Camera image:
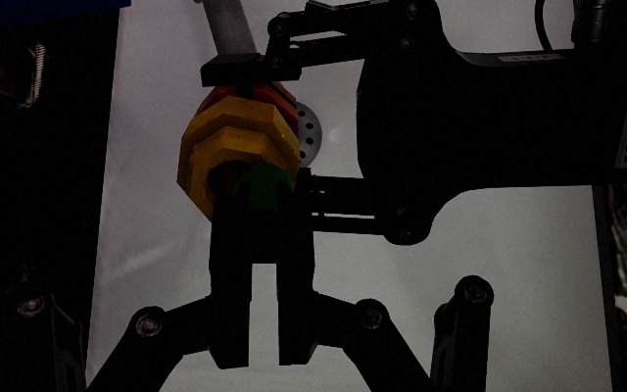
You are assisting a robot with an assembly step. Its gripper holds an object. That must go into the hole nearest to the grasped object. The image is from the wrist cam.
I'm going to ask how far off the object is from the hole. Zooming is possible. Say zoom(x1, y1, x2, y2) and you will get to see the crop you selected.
zoom(150, 70, 370, 290)
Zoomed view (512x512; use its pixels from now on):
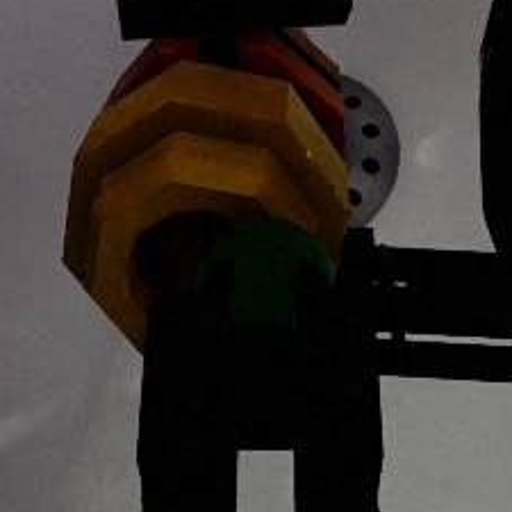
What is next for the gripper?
Shift the object 8.2 mm to the left and 2.7 mm away from the viewer. Then slide it straight in.
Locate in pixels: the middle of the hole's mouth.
[197, 279]
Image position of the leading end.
[267, 269]
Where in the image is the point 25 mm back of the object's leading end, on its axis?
[263, 378]
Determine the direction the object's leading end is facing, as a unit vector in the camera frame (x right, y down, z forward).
[-0.08, -0.46, 0.88]
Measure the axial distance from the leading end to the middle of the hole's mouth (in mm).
0.3 mm
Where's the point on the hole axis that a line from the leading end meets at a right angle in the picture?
[197, 280]
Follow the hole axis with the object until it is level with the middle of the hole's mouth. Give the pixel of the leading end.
[267, 268]
